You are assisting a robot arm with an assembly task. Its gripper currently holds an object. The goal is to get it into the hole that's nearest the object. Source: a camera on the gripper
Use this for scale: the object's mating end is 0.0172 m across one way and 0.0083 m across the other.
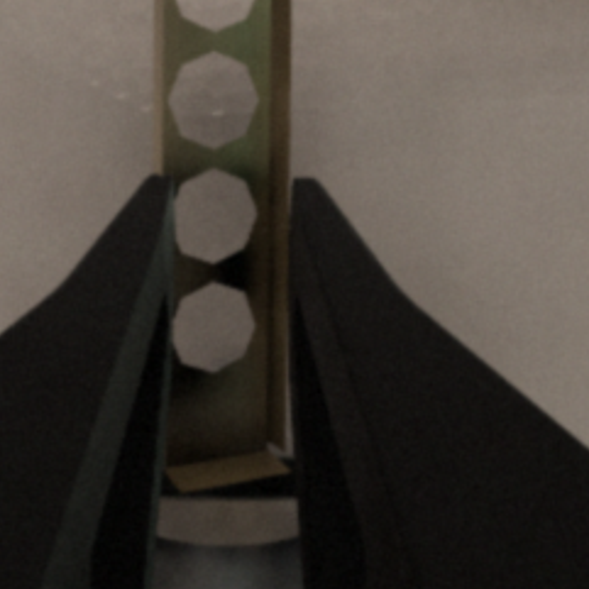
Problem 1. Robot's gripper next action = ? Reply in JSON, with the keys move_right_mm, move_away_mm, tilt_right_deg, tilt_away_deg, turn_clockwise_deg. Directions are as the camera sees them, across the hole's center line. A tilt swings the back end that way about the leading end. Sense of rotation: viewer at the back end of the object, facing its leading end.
{"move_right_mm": 0.2, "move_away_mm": -0.6, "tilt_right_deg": -1, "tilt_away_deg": 0, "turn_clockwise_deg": 24}
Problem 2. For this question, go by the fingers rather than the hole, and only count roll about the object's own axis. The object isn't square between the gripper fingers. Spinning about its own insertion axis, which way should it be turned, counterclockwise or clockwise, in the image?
clockwise
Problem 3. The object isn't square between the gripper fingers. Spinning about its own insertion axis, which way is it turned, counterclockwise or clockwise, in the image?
counterclockwise
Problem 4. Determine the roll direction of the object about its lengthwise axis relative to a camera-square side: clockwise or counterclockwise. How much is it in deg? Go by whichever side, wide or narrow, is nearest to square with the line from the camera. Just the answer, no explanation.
Counterclockwise, 24°
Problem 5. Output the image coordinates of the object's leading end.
[225, 469]
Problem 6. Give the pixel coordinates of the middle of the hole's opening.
[227, 477]
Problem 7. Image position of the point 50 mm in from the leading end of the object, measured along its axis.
[231, 95]
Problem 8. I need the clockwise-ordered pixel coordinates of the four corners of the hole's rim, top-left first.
[155, 457], [300, 458], [306, 497], [147, 496]
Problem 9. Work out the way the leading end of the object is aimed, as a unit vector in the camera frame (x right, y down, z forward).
[-0.02, 1.00, 0.09]
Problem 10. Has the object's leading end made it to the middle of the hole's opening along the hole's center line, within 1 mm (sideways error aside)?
Yes
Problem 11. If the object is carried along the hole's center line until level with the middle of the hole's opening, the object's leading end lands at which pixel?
[225, 475]
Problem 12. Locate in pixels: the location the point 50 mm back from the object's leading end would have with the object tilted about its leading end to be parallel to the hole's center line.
[225, 95]
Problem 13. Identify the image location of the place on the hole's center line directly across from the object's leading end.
[227, 471]
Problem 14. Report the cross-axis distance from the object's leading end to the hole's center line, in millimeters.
0.7 mm
